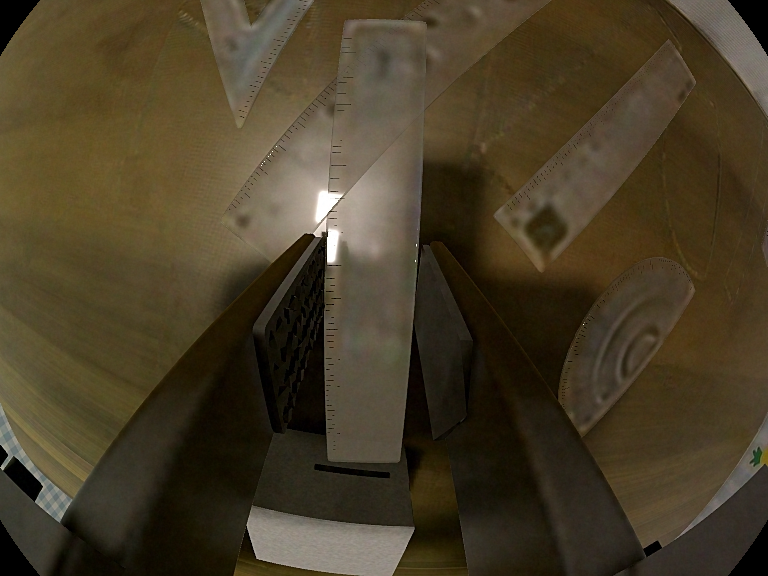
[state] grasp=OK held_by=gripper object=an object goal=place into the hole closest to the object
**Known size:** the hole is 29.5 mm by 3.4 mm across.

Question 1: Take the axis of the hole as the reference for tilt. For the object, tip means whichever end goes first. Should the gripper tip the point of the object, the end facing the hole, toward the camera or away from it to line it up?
Away from it
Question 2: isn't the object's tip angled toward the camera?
yes
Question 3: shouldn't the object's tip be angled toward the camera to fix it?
no
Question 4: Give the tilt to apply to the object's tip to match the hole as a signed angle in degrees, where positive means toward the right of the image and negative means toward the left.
-6°
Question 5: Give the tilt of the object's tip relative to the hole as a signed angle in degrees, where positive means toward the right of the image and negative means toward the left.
+6°
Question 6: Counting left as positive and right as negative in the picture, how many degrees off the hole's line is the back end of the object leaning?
6°
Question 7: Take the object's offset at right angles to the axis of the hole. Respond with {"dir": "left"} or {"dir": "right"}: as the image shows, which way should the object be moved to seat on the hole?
{"dir": "left"}
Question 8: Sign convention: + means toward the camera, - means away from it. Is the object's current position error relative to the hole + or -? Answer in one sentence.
The error is -.
